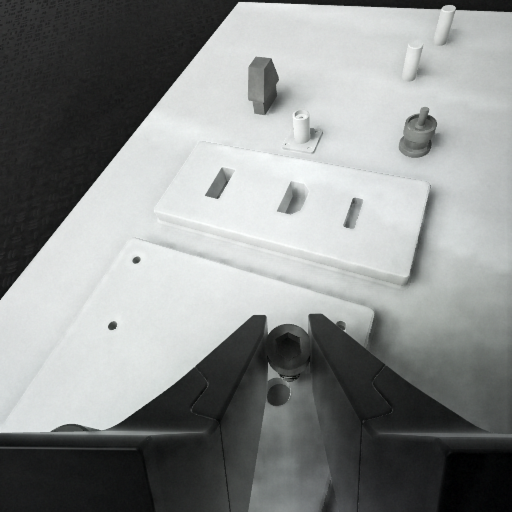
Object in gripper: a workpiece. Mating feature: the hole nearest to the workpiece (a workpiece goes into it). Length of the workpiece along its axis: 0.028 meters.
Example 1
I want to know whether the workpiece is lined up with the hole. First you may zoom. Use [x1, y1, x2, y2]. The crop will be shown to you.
[230, 320, 350, 440]
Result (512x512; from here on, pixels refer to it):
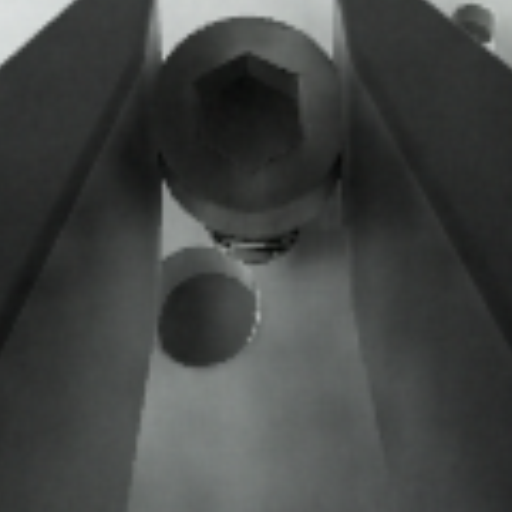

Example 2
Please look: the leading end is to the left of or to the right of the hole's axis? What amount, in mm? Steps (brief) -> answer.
Leading end at (253,210), hole at (200,304)
Gap along the axis ≈ 1.0 mm
Pushed straight in, it lands at (253,213)
Its miss has a component of 56.7 px right
Scale that way ≈ 12.64 px/mm
Offset = 56.7 / 12.64 = 4.5 mm
Final answer: Right, 4.5 mm

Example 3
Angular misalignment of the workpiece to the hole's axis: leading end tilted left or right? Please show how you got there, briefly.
Leading end at (253,210)
20 mm back along its center line: (250,143)
If it were straight, that would be at (232,133)
The difference has a component of 17.1 px right
At about 14.6 px/mm, that's 17.1 / 14.6 = 1.2 mm
Its top leans asin(1.2 / 20) = 3° that way, so its leading end points left
Final answer: Left

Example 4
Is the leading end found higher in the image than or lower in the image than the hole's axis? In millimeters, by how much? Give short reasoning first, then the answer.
Leading end at (253,210), hole at (200,304)
Gap along the axis ≈ 1.0 mm
Pushed straight in, it lands at (253,213)
Its miss has a component of 89.0 px toward the top of the picture
Scale that way ≈ 13.03 px/mm
Offset = 89.0 / 13.03 = 6.8 mm
Final answer: Higher, 6.8 mm

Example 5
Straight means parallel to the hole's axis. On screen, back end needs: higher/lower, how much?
Higher, 2°

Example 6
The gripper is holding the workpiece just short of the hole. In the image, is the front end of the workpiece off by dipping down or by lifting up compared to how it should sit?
up

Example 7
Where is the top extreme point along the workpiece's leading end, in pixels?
(250,157)

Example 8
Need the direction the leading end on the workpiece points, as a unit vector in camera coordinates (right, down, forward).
[0.09, 0.50, 0.86]

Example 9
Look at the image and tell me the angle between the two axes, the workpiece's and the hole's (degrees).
4°
